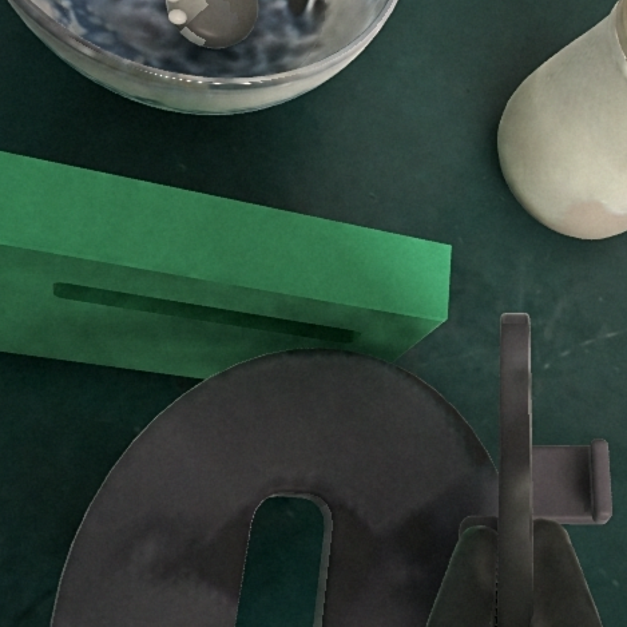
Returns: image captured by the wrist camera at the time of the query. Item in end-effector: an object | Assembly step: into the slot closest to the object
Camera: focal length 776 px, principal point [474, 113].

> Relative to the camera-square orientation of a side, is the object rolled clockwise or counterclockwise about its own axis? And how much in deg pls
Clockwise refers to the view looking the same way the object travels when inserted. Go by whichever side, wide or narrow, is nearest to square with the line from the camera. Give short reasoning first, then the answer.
Across its leading end, its midline runs from [291, 344] to [390, 358]
Square to the camera, that would run from [290, 348] to [392, 355]
So it's rolled about 15° clockwise
So: Clockwise, 15°
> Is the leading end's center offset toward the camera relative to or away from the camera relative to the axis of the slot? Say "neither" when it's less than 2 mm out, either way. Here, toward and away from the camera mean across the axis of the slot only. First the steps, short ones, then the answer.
Leading end at [341, 351], slot at [214, 315]
Gap along the axis ≈ 3.9 mm
Pushed straight in, it lands at [344, 334]
Its miss has a component of 4.0 px away from the camera
Scale that way ≈ 1.47 px/mm
Offset = 4.0 / 1.47 = 2.7 mm
So: Away
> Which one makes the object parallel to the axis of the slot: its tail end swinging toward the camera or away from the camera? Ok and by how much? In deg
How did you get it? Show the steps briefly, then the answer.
If it were straight, the object would be seen about 74° from end-on
It's seen about 74° from end-on
Its tail end leans 74 - 74 = 0°
So: 0°
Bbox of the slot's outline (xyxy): [52, 280, 363, 344]
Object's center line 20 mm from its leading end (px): [330, 451]
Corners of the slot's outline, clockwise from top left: [52, 280], [363, 332], [351, 344], [53, 297]
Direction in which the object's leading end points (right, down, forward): [0.02, -0.84, 0.55]
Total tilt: 1°
